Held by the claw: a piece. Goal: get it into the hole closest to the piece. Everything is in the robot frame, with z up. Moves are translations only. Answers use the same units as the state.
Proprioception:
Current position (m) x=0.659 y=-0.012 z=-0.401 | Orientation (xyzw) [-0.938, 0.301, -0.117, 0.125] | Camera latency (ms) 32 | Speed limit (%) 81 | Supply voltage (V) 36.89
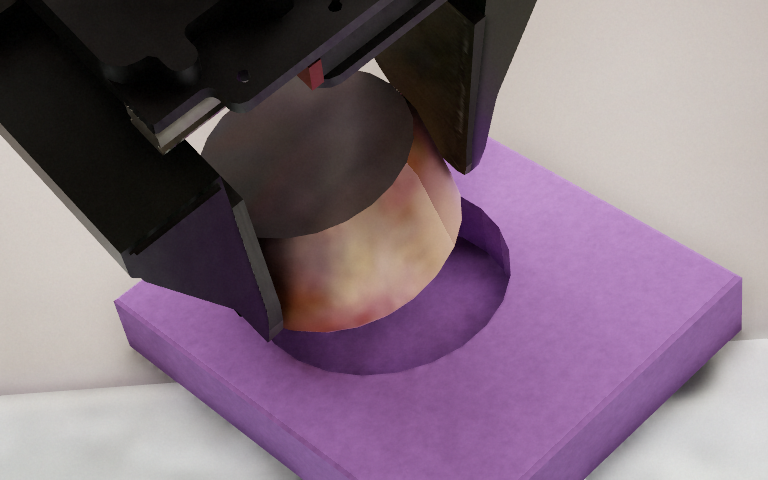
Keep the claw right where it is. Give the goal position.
x=0.659 y=-0.012 z=-0.401

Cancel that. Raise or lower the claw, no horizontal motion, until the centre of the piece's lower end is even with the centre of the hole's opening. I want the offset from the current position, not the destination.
x=0.000 y=0.000 z=-0.005
